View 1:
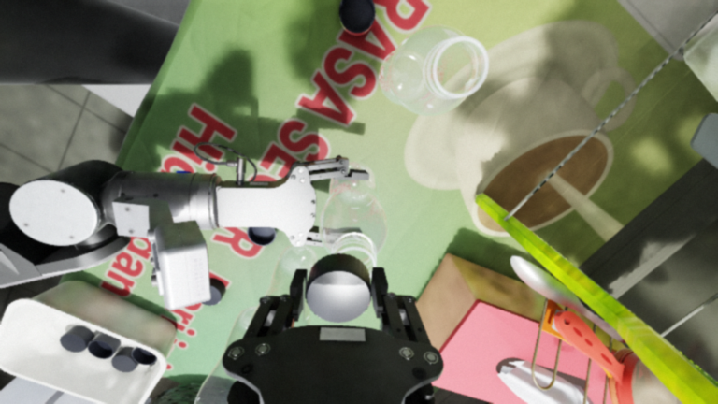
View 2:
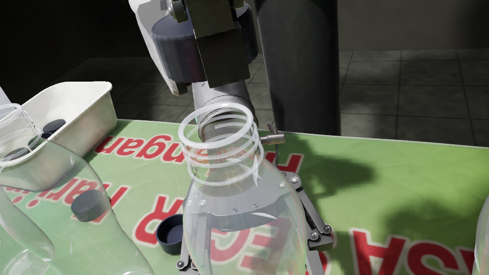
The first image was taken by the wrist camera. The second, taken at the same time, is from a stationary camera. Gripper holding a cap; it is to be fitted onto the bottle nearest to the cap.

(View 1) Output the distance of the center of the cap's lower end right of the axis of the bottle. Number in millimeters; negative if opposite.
-10
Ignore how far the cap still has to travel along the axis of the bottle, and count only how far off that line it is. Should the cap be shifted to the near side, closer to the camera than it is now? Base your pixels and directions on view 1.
No
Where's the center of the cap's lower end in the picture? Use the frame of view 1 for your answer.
[339, 279]
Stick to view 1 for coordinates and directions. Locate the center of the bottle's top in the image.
[354, 267]
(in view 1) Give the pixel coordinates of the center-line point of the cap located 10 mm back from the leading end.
[339, 289]
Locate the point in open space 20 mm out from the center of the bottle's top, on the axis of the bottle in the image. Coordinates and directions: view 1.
[354, 284]
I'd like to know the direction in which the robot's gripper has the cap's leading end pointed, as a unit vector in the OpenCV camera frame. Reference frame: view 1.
[-0.03, -0.37, 0.93]
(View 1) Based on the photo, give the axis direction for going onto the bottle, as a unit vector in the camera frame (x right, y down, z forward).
[-0.02, -0.36, 0.93]
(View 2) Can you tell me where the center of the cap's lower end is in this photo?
[211, 58]
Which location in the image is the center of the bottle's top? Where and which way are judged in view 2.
[214, 121]
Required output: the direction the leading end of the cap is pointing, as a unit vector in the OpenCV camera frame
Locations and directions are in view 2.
[0.20, 0.78, 0.59]
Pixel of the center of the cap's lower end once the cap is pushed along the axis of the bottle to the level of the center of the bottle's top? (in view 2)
[224, 107]
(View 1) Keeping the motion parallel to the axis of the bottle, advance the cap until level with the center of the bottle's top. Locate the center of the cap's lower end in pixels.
[340, 260]
